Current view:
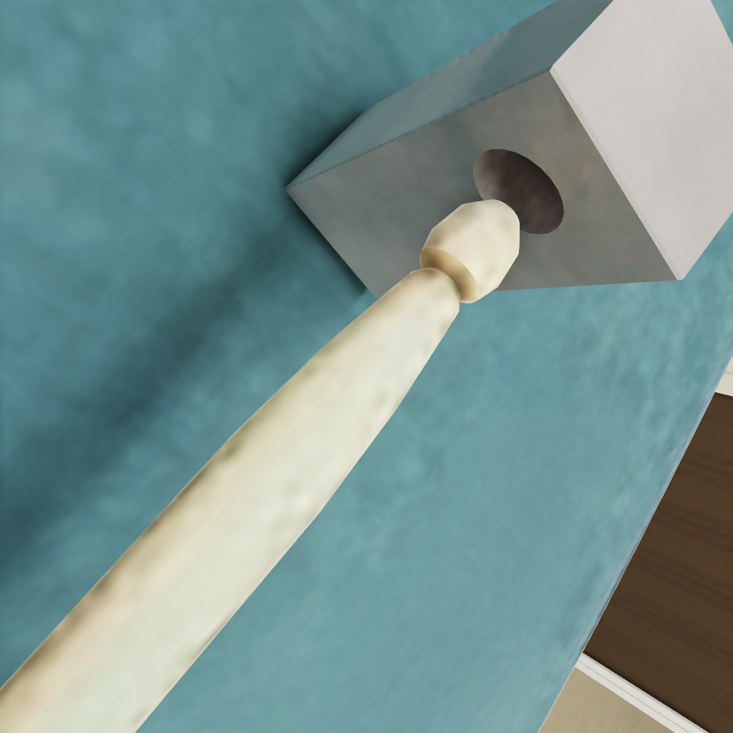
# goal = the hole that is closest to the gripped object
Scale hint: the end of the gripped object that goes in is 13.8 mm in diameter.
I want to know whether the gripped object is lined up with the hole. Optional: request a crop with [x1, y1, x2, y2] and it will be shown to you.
[220, 90, 610, 480]
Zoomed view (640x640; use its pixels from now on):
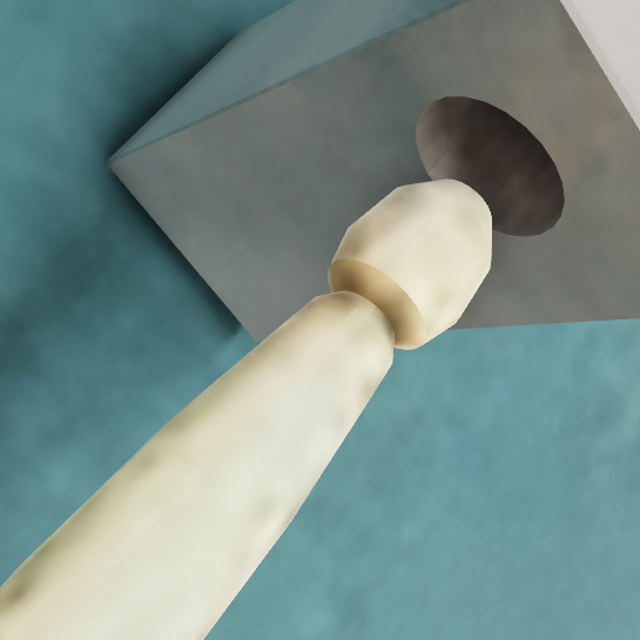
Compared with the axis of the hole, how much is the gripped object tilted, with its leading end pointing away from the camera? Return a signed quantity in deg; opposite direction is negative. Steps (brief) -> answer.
Leading end at (471, 196)
30 mm back along its center line: (285, 408)
If it were straight, that would be at (284, 409)
The difference has a component of 1.1 px towards the camera
At about 3.7 px/mm, that's 1.1 / 3.7 = 0.3 mm
Its rear end leans asin(0.3 / 30) = 1° that way, so its leading end points away from the camera
=> +1
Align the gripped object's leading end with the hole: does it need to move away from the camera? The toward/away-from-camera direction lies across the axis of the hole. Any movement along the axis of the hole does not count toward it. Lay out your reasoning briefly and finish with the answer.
Leading end at (471, 196), hole at (487, 169)
Gap along the axis ≈ 1.1 mm
Pushed straight in, it lands at (478, 188)
Its miss has a component of 20.8 px away from the camera
Scale that way ≈ 6.03 px/mm
Offset = 20.8 / 6.03 = 3.4 mm
=> No
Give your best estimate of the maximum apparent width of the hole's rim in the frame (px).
175
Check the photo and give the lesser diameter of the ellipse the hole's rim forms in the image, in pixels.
106
